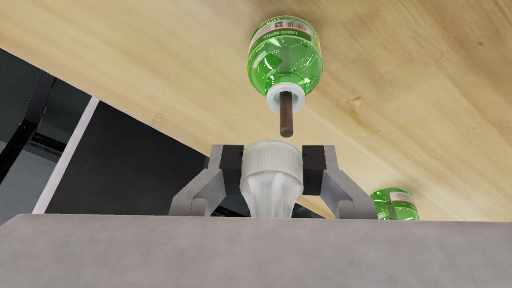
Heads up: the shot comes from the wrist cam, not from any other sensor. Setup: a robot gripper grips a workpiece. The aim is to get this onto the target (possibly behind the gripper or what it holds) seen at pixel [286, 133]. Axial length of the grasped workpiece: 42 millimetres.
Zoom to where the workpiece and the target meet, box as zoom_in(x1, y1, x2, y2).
zoom_in(180, 80, 320, 220)
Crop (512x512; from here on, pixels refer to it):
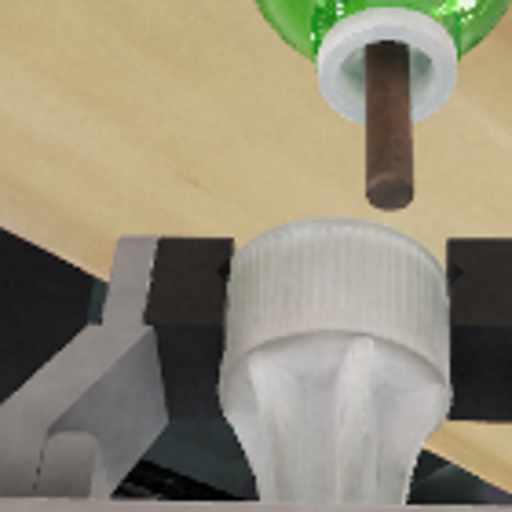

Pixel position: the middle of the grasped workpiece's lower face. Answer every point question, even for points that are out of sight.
(335, 289)

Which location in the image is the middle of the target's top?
(390, 196)

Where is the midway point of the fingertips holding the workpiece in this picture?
(340, 264)

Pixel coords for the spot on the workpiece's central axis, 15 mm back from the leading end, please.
(334, 386)

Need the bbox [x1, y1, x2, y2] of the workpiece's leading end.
[222, 213, 448, 356]

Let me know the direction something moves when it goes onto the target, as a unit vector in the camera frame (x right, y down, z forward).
[0.04, -0.75, 0.66]

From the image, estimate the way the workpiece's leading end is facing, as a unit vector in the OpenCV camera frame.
[0.04, -0.75, 0.67]

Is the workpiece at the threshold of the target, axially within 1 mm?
No

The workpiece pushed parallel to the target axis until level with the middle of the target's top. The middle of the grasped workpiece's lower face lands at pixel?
(336, 187)

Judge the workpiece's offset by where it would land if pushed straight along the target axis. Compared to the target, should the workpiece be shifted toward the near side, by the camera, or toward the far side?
Toward the far side, 2 mm.

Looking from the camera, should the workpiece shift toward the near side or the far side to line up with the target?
Far side
